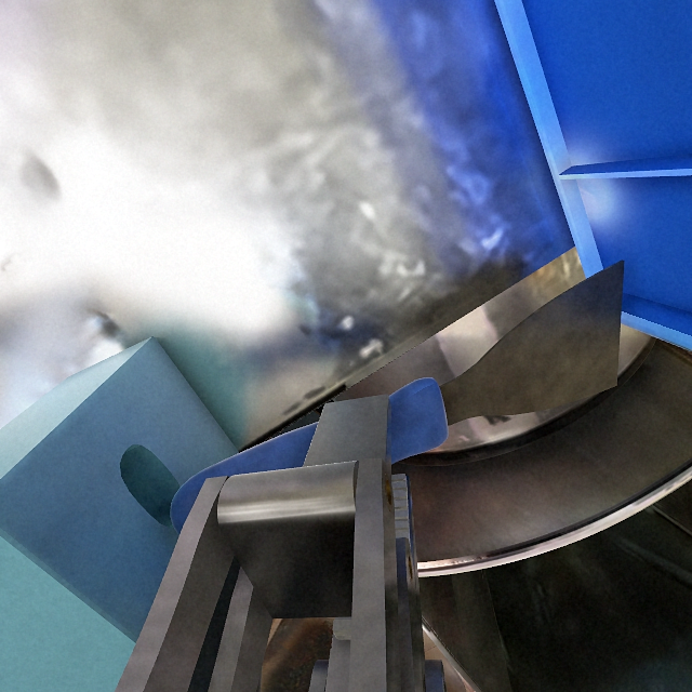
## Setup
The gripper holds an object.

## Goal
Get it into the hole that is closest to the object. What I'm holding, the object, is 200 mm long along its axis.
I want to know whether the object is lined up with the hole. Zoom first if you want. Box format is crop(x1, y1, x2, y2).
crop(70, 240, 470, 640)
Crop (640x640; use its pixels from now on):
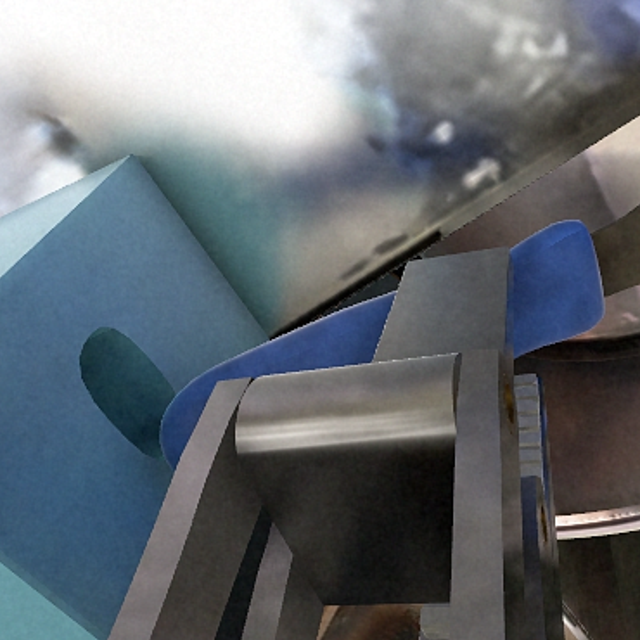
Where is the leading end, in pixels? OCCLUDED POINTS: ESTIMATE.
[172, 458]
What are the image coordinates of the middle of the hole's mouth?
[136, 393]
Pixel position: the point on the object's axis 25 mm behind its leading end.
[283, 407]
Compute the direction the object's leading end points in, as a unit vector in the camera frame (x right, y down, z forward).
[-0.91, 0.36, -0.19]
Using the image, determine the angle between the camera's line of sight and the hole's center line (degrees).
55
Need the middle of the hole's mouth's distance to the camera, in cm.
15.4 cm
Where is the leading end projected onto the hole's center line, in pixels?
[153, 385]
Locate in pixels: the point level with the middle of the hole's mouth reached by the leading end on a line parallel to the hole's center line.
[155, 466]
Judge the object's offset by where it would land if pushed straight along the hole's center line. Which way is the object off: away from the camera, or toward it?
toward
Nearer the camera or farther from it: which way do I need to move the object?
Farther from it.
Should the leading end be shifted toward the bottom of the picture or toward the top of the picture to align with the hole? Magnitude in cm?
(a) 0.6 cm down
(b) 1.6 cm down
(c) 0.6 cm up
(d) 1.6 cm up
d
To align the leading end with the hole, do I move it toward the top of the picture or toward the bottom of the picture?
Up
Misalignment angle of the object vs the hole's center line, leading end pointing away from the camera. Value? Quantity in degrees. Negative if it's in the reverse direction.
-14
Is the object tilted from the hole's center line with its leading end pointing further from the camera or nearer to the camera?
Nearer
